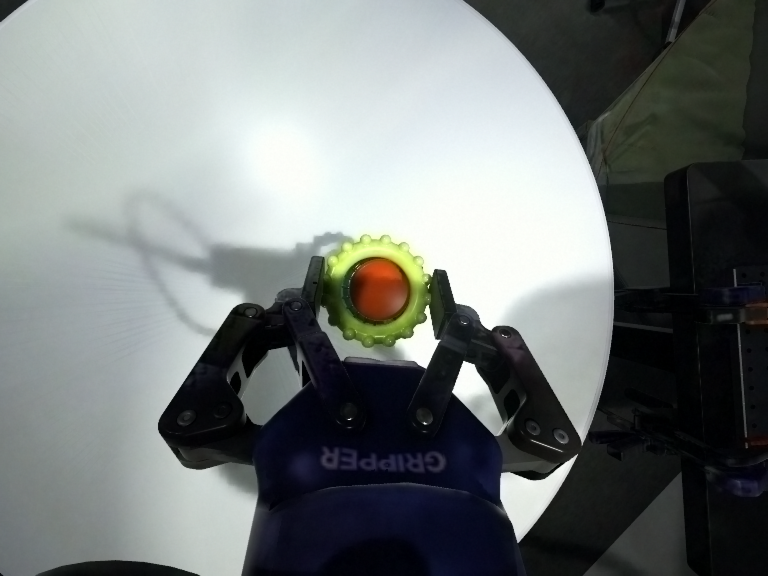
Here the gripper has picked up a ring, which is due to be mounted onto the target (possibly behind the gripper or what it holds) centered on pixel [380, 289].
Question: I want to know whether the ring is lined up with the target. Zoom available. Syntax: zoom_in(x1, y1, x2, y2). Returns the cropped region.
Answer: zoom_in(310, 200, 480, 370)
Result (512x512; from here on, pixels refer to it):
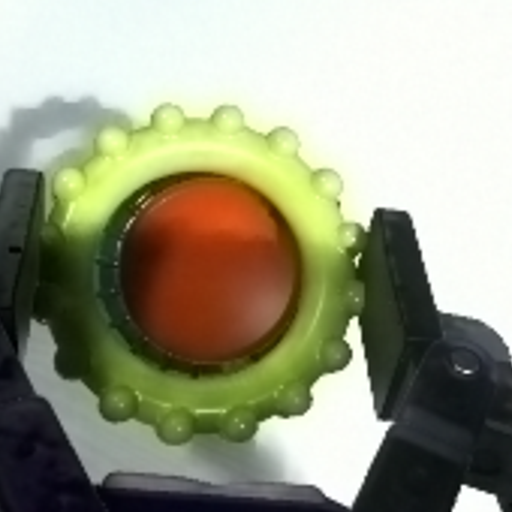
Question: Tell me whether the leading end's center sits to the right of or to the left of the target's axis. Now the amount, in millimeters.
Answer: left, 3.1 mm
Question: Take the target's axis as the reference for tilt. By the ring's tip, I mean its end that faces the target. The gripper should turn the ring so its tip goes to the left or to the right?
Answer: So the tip goes to the right.
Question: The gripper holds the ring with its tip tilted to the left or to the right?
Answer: The tip is tilted to the left.
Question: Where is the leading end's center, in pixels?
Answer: (196, 278)
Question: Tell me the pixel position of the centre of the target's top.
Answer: (211, 270)
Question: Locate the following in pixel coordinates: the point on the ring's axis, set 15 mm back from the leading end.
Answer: (204, 268)
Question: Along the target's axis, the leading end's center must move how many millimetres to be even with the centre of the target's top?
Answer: Can't tell exactly when looking along the axis: roughly 0 to 15 mm. A look from the side would help.
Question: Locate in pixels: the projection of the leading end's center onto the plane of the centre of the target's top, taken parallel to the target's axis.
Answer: (196, 278)
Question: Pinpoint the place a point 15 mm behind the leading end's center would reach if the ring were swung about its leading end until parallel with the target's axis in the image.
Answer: (195, 279)
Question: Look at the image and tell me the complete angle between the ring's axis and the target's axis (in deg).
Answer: 11°
